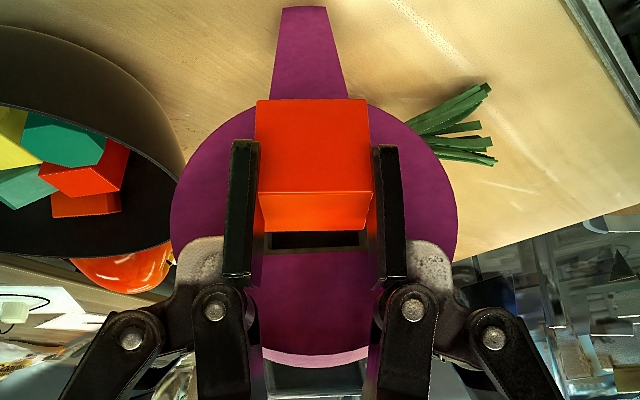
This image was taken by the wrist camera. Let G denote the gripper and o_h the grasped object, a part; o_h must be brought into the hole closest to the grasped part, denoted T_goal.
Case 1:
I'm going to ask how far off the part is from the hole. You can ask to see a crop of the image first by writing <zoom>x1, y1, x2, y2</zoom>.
<zoom>190, 80, 410, 300</zoom>
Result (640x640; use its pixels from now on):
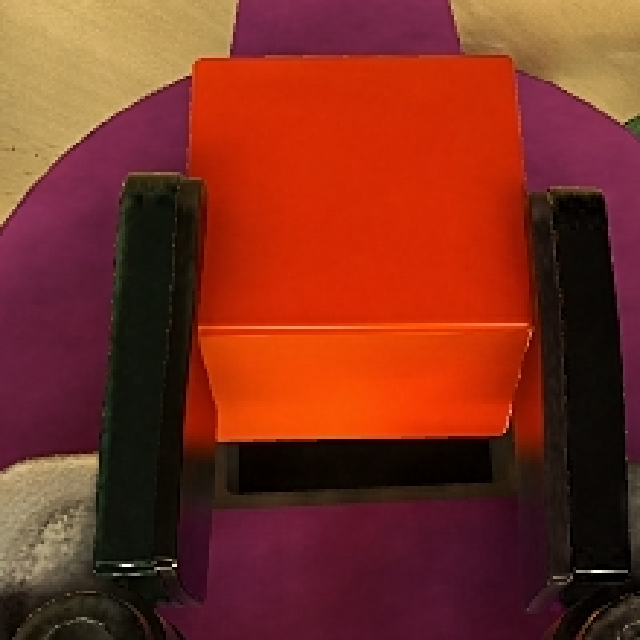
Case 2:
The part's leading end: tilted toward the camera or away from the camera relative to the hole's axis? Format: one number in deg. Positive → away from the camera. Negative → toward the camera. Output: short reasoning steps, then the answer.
If it were straight, the part would be seen about 29° from end-on
It's seen about 27° from end-on
Its rear end leans 29 - 27 = 2° toward the camera, so its leading end points away from the camera
Final answer: 2
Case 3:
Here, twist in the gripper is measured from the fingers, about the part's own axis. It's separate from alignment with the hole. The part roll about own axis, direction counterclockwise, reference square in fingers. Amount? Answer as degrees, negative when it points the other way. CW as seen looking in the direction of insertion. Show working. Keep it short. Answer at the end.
Across its leading end, its midline runs from [214, 316] to [497, 312]
Square in the fingers, that would run from [214, 312] to [497, 315]
So it's rolled about 2° counterclockwise
Final answer: 2
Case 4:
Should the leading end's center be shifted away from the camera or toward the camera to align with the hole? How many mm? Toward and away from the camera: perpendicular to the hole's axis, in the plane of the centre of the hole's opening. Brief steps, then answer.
Leading end at [356, 314], hole at [361, 363]
Gap along the axis ≈ 16.6 mm
Pushed straight in, it lands at [357, 377]
Its miss has a component of 13.2 px toward the camera
Scale that way ≈ 7.1 px/mm
Offset = 13.2 / 7.1 = 1.9 mm
Final answer: 1.9 mm away
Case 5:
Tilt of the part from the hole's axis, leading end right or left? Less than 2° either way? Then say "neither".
neither
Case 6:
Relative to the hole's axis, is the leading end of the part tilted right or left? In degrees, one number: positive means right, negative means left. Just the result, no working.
0
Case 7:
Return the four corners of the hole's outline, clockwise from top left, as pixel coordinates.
[226, 256], [485, 245], [509, 481], [225, 494]
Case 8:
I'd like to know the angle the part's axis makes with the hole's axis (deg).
1
